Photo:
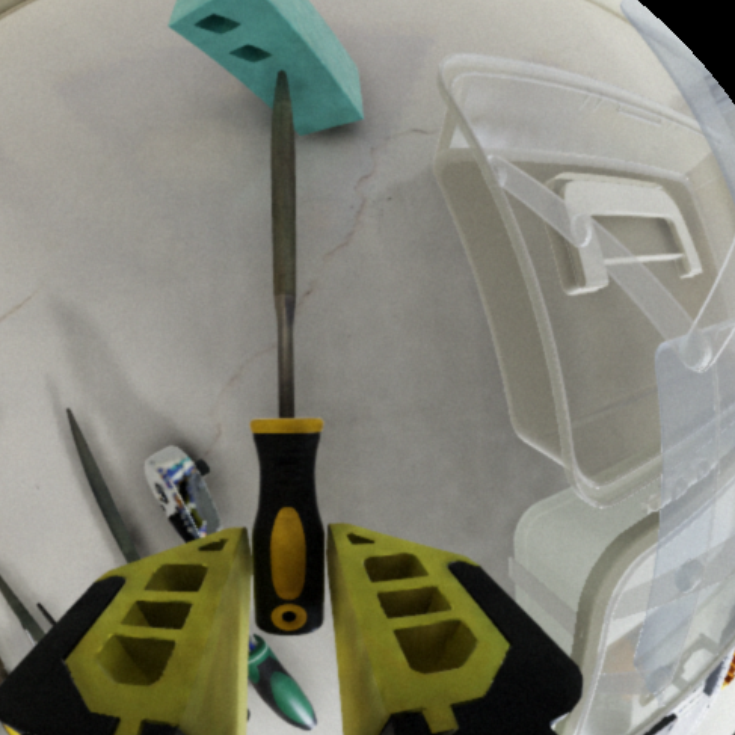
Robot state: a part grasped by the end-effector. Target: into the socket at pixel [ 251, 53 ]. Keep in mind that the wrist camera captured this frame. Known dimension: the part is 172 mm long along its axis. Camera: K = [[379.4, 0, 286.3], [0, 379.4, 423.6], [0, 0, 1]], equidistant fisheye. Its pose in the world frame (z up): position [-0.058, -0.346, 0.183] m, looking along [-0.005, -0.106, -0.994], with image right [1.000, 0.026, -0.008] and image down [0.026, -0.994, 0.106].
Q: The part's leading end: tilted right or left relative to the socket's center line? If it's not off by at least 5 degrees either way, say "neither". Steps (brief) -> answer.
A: Leading end at (281, 71)
50 mm back along its center line: (282, 178)
If it were straight, that would be at (280, 185)
The difference has a component of 2.0 px right
At about 3.6 px/mm, that's 2.0 / 3.6 = 0.6 mm
Its tail end leans asin(0.6 / 50) = 1° that way, so its leading end points left
Final answer: neither

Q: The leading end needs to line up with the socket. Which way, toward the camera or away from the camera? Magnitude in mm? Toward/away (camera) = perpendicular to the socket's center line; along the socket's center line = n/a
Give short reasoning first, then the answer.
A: Leading end at (281, 71), socket at (251, 53)
Gap along the axis ≈ 2.7 mm
Pushed straight in, it lands at (282, 66)
Its miss has a component of 12.3 px away from the camera
Scale that way ≈ 1.96 px/mm
Offset = 12.3 / 1.96 = 6.3 mm
Final answer: Toward, 6.3 mm

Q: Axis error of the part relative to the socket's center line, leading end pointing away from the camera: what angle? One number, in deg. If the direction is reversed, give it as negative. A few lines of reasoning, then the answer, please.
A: If it were straight, the part would be seen about 43° from end-on
It's seen about 38° from end-on
Its tail end leans 43 - 38 = 5° toward the camera, so its leading end points away from the camera
Final answer: +5

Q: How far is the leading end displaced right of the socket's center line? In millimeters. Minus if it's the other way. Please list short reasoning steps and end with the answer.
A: Leading end at (281, 71), socket at (251, 53)
Gap along the axis ≈ 2.7 mm
Pushed straight in, it lands at (282, 66)
Its miss has a component of 31.6 px right
Scale that way ≈ 3.05 px/mm
Offset = 31.6 / 3.05 = 10.4 mm
Final answer: +10.4

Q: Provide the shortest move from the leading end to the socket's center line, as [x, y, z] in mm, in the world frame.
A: [-9.8, -0.2, 7.1]

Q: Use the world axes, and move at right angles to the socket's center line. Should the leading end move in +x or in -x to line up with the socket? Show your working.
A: Move right ≈ -10.3 mm, along [1.00, 0.02, -0.08]
Move away from the camera ≈ -6.2 mm, along [-0.08, 0.00, -1.00]
x: -10.3 × 1.0 + -6.2 × -0.08 = -9.8 mm
Final answer: -x

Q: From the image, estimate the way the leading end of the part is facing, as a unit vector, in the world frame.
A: [-0.04, 1.00, -0.08]

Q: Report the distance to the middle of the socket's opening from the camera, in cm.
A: 14.4 cm

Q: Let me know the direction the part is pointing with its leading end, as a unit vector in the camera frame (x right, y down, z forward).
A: [-0.01, -1.00, -0.03]

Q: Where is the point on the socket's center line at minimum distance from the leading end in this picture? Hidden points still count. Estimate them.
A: (250, 58)
